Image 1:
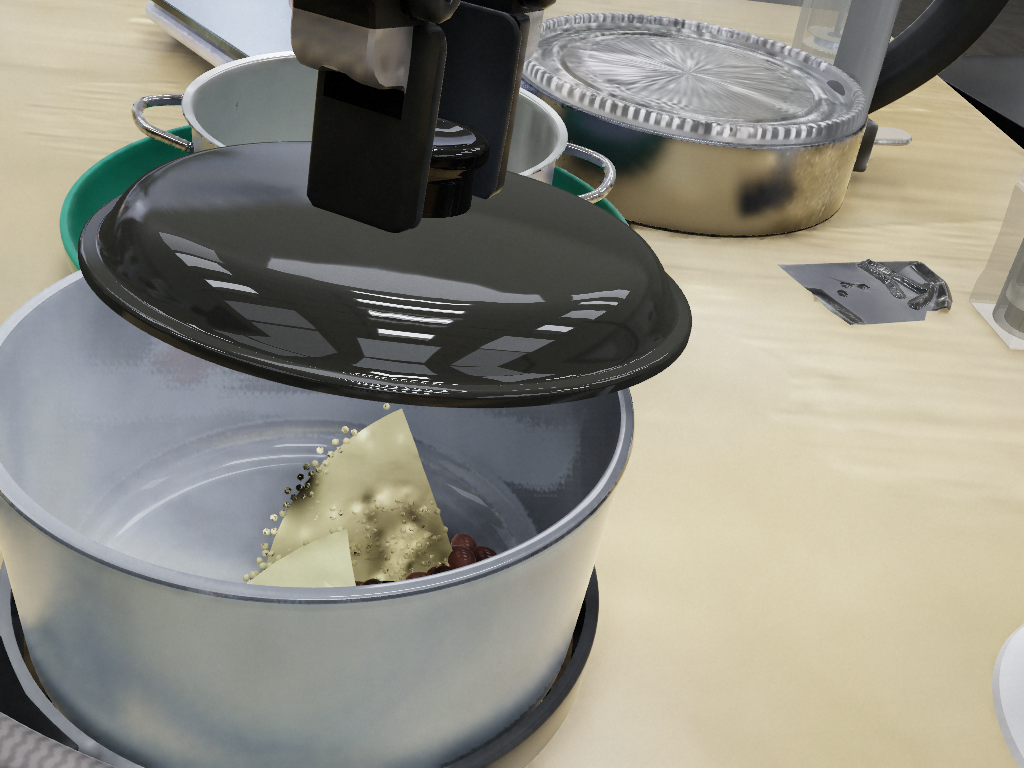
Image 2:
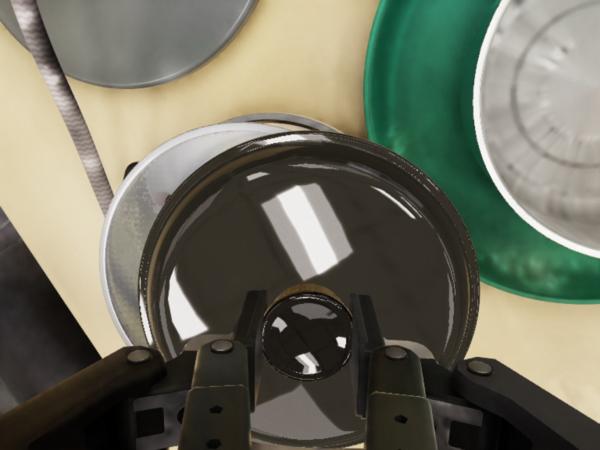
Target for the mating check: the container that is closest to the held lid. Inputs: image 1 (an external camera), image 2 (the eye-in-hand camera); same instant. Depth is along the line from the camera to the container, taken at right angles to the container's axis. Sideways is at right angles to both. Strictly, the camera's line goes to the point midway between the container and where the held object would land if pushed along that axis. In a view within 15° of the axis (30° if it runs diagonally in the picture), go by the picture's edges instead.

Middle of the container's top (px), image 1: (319, 369)
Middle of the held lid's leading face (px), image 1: (397, 266)
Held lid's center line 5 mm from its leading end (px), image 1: (400, 243)
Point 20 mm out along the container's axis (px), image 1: (322, 278)
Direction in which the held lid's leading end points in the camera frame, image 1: [-0.16, 0.89, 0.43]
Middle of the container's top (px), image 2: (246, 283)
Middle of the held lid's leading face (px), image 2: (307, 302)
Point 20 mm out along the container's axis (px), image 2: (231, 304)
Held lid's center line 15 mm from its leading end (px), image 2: (307, 320)
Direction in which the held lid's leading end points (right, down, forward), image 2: [0.02, -0.24, 0.97]
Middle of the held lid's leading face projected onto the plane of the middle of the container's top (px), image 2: (312, 289)
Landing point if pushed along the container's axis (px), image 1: (393, 317)
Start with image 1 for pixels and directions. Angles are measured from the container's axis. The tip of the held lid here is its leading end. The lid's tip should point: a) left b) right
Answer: b
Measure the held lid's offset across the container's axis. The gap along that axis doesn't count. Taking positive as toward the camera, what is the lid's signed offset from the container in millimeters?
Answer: -21.7 mm
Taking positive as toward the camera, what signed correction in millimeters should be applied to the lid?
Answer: +21.7 mm
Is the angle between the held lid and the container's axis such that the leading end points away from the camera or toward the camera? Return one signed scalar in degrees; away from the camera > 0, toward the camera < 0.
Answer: -7
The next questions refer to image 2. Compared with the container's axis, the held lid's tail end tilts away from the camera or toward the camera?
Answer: Toward
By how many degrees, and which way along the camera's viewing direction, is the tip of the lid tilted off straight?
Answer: 4° away from the camera
